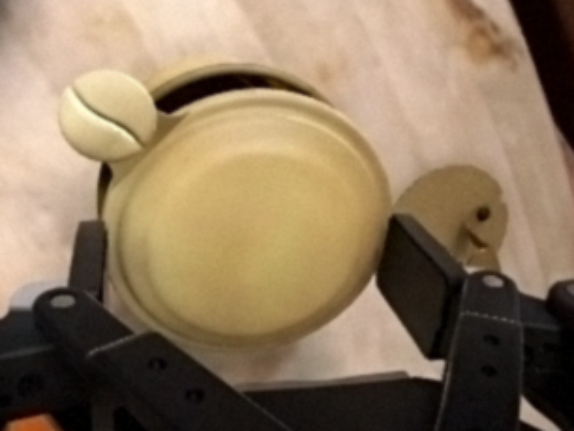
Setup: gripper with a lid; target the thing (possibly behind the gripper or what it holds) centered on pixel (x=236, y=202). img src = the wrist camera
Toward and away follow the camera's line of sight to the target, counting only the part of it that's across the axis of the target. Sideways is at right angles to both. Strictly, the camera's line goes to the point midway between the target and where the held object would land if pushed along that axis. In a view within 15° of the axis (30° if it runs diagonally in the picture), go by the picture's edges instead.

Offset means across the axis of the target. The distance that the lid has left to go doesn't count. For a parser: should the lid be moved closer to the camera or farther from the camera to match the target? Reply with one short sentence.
It should be moved closer to the camera.

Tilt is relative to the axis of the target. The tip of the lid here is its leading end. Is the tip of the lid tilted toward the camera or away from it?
toward

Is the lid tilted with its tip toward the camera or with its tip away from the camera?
It's tilted 4° with its tip toward the camera.

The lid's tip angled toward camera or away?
toward

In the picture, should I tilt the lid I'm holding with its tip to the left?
Yes

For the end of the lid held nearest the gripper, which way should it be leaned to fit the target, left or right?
right

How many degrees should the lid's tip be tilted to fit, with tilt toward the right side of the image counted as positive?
-3°
